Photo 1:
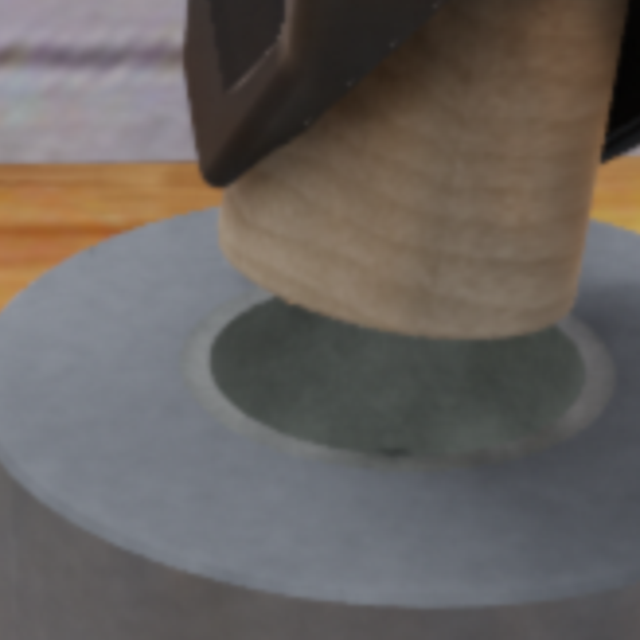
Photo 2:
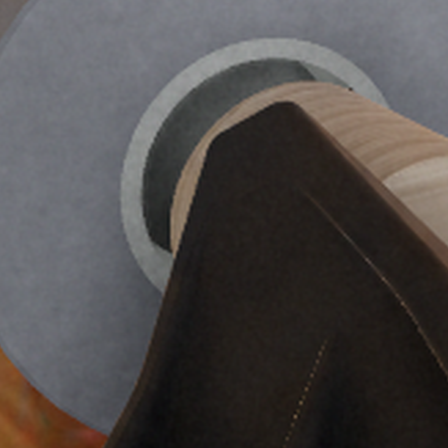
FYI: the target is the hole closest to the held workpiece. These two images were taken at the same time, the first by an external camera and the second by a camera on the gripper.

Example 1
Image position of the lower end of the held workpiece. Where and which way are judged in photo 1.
(394, 265)
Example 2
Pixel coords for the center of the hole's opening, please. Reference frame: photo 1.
(395, 361)
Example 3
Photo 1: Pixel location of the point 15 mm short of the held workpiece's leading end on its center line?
(421, 98)
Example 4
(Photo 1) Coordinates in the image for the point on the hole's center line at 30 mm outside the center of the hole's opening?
(396, 33)
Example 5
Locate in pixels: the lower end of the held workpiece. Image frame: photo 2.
(291, 206)
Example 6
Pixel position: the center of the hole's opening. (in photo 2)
(269, 185)
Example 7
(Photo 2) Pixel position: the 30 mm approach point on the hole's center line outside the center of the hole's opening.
(365, 261)
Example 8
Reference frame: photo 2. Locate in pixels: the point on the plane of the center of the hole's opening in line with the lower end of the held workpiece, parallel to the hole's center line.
(266, 185)
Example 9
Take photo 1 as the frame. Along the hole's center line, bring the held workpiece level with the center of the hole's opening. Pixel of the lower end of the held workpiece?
(393, 363)
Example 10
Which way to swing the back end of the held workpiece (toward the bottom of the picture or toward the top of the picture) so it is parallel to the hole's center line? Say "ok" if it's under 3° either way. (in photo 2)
Up
